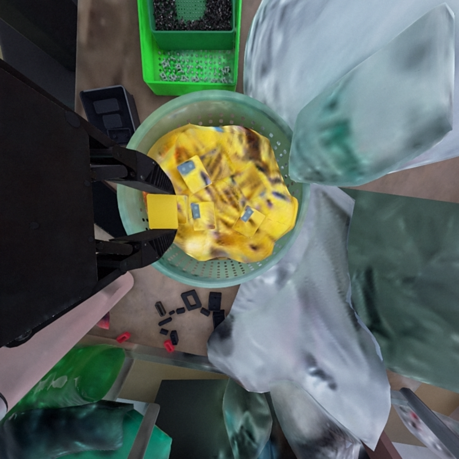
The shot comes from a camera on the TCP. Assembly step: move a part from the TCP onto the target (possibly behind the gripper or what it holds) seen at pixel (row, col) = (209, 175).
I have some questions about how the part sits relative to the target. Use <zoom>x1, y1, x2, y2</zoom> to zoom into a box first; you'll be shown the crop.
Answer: <zoom>120, 160, 220, 260</zoom>
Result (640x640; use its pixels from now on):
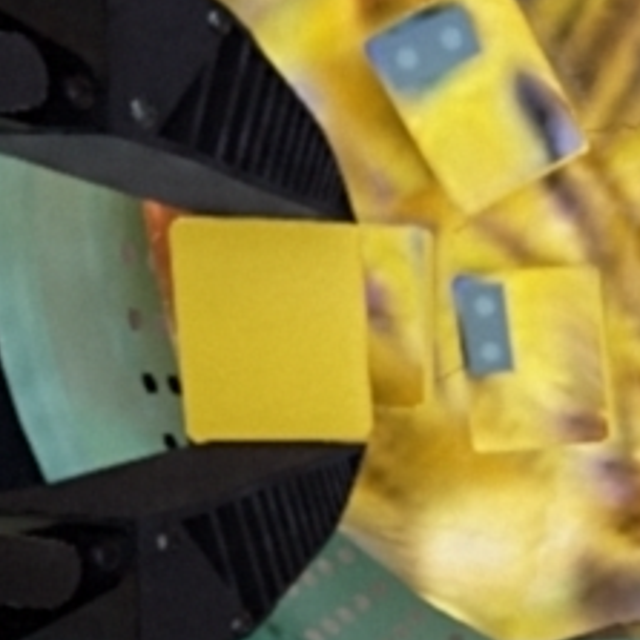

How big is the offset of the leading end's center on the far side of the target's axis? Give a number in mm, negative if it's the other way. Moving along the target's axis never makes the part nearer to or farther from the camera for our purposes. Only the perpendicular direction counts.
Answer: +3.3

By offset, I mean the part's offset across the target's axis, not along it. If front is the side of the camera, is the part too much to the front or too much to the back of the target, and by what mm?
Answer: Too much to the back, 3.3 mm.
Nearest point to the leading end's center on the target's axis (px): (300, 335)

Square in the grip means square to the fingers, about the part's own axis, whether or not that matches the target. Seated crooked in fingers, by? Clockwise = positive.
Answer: -2°

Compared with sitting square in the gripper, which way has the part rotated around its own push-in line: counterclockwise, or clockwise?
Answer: It has rotated counterclockwise, by 2 degrees.
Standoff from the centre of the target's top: 28.3 mm
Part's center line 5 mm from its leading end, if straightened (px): (269, 334)
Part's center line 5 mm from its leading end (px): (272, 331)
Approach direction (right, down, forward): [-0.02, -0.25, 0.97]
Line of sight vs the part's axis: 16°

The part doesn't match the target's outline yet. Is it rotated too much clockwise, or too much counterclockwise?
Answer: It's rotated too much counterclockwise.

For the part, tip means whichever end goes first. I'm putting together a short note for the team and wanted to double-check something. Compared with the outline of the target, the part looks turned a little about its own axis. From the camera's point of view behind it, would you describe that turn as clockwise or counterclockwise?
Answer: Counterclockwise
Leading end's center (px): (280, 330)
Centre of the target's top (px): (352, 317)

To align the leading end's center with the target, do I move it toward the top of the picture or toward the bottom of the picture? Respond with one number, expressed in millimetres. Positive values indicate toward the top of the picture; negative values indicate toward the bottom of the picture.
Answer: -1.9

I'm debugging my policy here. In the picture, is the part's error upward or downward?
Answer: Upward
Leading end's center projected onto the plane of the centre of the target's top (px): (334, 314)
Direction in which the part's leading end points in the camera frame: [-0.14, -0.14, 0.98]
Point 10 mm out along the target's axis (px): (335, 323)

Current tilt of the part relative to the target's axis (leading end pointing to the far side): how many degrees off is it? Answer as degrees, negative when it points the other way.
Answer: +9

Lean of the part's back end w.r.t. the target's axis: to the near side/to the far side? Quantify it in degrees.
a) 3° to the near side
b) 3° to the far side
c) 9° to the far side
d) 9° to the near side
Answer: d

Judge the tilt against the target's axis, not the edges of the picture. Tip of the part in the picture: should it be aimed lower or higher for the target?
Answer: higher

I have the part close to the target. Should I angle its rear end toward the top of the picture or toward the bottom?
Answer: Bottom
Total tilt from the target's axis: 10°
